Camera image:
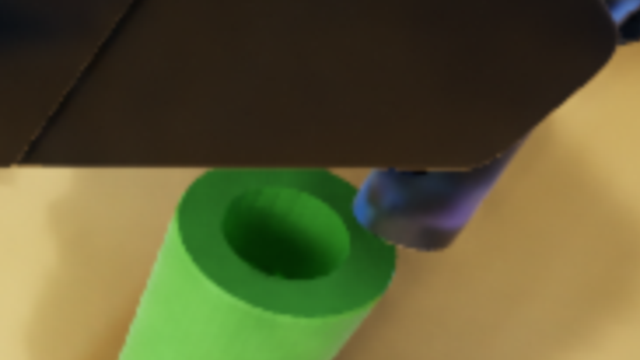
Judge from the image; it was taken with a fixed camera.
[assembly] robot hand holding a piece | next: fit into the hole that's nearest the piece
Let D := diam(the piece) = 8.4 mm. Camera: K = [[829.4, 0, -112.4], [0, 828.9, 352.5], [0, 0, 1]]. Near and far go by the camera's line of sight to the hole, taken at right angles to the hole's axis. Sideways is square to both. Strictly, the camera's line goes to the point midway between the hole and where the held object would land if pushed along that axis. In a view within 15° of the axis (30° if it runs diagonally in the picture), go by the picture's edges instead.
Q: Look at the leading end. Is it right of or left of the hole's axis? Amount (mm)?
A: 8 mm right
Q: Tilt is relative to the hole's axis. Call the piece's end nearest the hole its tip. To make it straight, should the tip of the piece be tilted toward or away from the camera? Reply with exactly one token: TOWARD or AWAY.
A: AWAY
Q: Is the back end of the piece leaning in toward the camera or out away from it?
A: away
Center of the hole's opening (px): (285, 231)
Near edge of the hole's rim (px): (258, 271)
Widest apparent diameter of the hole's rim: 131 px
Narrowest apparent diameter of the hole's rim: 89 px
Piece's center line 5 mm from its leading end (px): (432, 174)
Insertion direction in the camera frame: [0.03, 0.54, 0.84]
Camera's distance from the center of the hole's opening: 8.3 cm
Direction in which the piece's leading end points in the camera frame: [-0.11, 0.72, 0.68]
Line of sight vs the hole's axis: 46 degrees
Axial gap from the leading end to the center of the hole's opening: 2 mm
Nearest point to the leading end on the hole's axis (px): (295, 213)
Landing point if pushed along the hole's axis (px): (386, 243)
